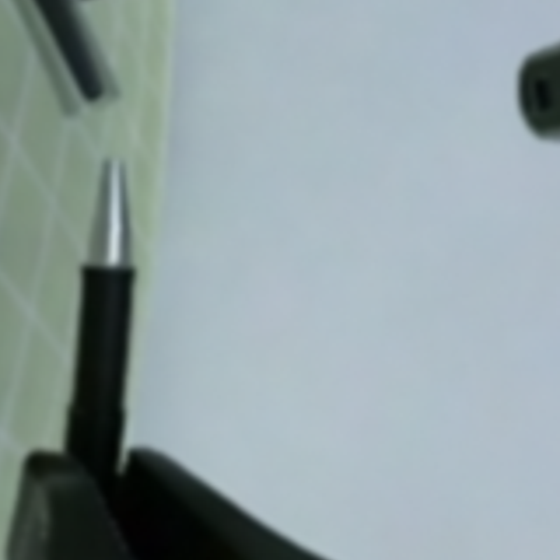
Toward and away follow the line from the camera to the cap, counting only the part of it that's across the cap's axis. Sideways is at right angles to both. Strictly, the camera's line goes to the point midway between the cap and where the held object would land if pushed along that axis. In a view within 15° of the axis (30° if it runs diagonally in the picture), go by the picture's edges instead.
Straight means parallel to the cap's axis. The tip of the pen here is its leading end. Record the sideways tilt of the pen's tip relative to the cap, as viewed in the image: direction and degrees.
Right, 24°
